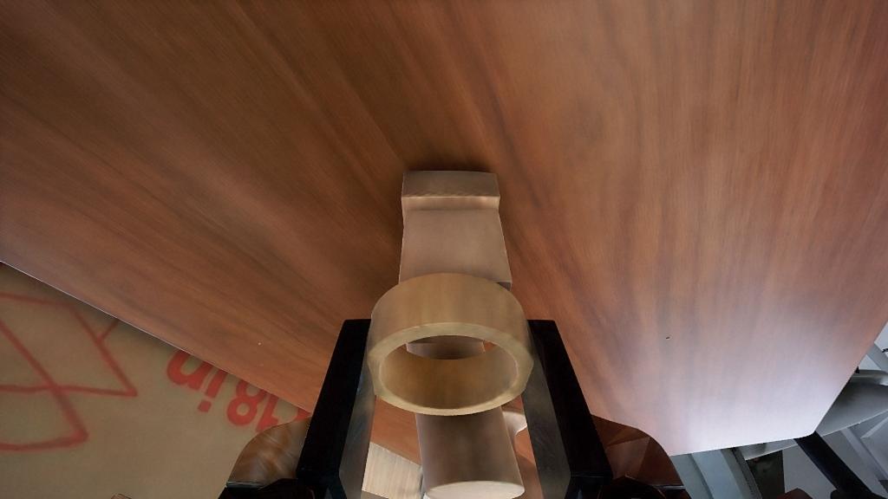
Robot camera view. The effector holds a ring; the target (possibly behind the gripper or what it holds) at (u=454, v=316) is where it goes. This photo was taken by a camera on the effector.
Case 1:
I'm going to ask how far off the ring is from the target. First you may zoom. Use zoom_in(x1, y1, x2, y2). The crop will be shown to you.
zoom_in(250, 210, 520, 480)
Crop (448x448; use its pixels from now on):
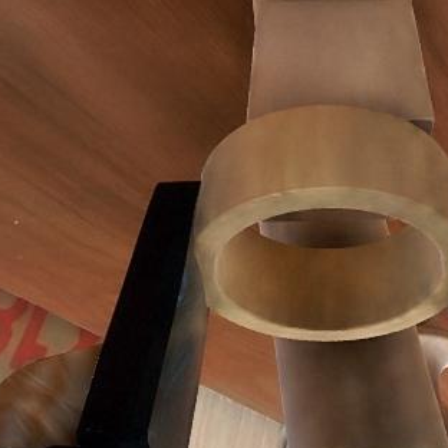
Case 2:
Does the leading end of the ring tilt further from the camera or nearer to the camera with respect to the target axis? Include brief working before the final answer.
If it were straight, the ring would be seen about 57° from end-on
It's seen about 53° from end-on
Its tail end leans 57 - 53 = 4° nearer to the camera, so its leading end points further from the camera
So: further
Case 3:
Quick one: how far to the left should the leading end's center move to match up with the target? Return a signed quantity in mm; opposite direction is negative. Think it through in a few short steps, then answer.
Leading end at (327, 190), target at (338, 177)
Gap along the axis ≈ 2.5 mm
Pushed straight on, it lands at (327, 177)
Its miss has a component of 11.5 px to the left
Scale that way ≈ 6.08 px/mm
Offset = 11.5 / 6.08 = 1.9 mm
So: -1.9
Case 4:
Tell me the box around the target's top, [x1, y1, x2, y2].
[243, 119, 436, 224]
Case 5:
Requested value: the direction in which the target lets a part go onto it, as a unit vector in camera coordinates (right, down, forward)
[-0.02, -0.71, 0.71]
